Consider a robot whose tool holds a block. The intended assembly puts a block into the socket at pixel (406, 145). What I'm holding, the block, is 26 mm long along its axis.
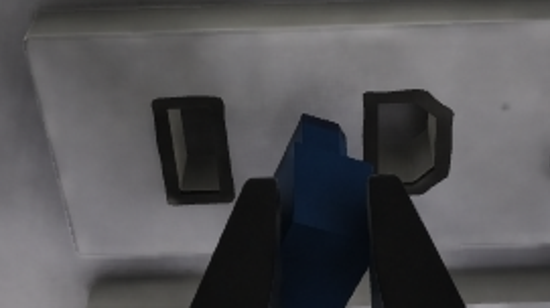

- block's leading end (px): x=308, y=159
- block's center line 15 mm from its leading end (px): x=308, y=227
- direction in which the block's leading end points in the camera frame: [-0.01, -0.52, 0.86]
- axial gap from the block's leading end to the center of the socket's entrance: 11.0 mm
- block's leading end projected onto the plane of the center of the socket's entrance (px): x=308, y=116

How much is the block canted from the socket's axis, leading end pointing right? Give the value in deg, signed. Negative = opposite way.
-1

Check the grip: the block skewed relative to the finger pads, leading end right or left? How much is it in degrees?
0°

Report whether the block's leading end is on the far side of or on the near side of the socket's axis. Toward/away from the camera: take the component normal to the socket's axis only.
near side

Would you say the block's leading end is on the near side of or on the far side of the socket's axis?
near side
